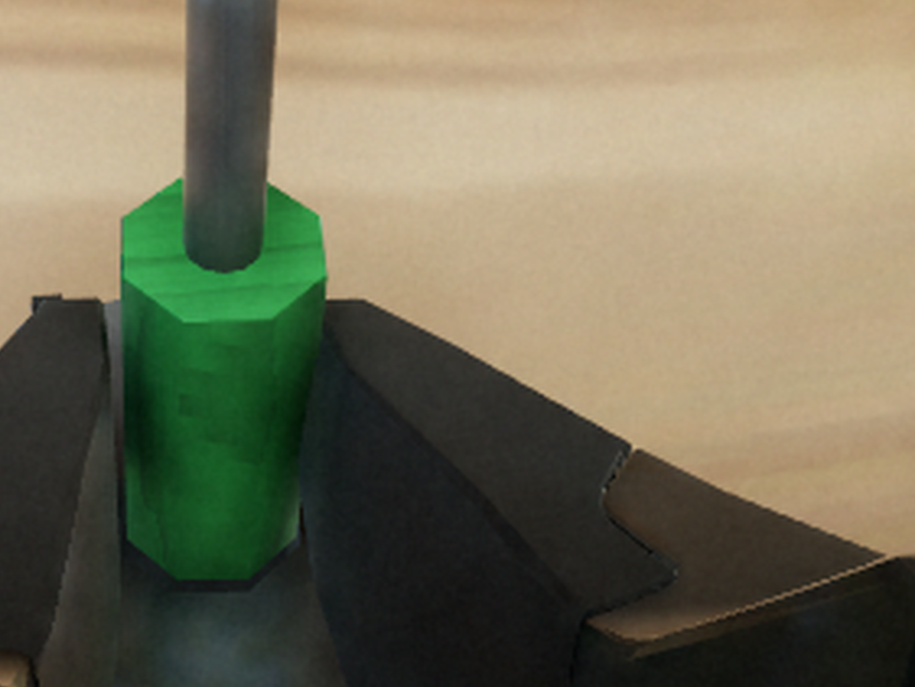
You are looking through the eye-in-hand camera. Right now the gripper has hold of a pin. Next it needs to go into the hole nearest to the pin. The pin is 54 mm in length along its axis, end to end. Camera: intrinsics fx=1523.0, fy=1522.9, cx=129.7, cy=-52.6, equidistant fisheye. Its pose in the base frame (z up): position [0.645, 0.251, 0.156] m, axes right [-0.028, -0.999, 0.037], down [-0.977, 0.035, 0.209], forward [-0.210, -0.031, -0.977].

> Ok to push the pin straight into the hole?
Yes. It's lined up and straight, so guide it straight in.

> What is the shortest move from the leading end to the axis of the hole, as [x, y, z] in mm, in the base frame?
[0.1, 0.3, -0.2]

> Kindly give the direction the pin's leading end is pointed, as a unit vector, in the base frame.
[-0.92, 0.00, -0.39]

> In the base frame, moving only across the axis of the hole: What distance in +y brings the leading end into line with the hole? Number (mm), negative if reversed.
+0.3

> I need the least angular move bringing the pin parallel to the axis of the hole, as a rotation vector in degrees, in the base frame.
[0, -2, 0]

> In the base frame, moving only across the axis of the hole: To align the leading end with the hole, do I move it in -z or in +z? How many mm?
-z, 0.2 mm
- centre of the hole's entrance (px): (206, 513)
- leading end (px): (210, 511)
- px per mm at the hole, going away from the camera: 10.6
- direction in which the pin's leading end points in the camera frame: [0.01, 0.82, 0.57]
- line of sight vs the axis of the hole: 32 deg
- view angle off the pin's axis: 34 deg

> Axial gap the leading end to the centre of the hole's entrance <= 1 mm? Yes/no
yes
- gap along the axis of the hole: 0.6 mm
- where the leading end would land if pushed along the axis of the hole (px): (210, 515)
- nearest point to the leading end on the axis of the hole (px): (206, 509)
